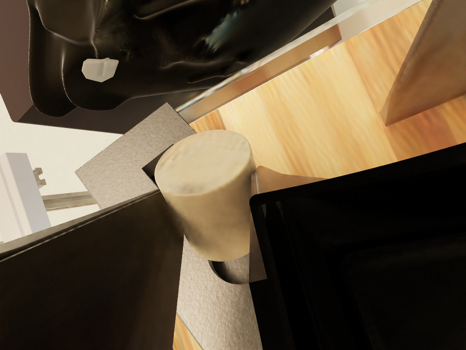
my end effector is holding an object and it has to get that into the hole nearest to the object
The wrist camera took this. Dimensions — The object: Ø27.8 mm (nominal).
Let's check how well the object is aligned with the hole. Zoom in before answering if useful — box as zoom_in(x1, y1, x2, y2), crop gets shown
zoom_in(90, 60, 320, 290)
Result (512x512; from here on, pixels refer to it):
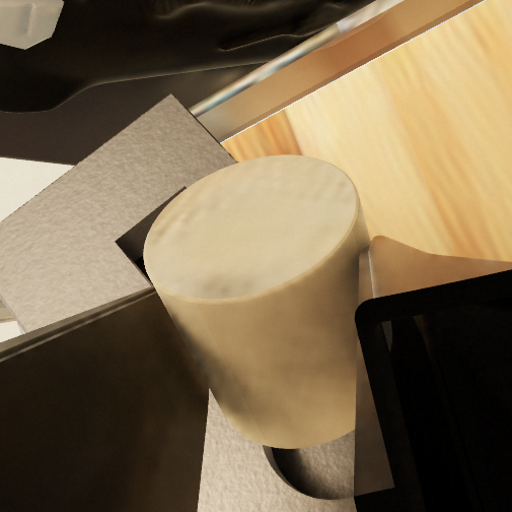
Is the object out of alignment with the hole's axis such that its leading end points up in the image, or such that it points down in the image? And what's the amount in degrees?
Down, 27.2°
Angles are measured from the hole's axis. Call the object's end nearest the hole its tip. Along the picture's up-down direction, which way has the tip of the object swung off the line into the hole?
Downward
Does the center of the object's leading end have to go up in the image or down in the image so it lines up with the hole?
Down
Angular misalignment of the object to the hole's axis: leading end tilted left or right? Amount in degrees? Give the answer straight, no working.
Right, 9.2°
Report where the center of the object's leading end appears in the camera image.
[307, 369]
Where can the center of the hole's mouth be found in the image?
[330, 424]
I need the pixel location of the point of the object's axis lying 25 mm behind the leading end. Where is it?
[259, 246]
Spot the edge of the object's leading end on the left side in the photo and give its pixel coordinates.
[219, 380]
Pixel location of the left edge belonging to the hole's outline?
[259, 425]
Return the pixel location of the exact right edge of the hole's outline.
[402, 423]
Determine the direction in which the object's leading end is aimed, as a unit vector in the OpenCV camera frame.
[0.24, 0.73, 0.64]
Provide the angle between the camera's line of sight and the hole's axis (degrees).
8.5°
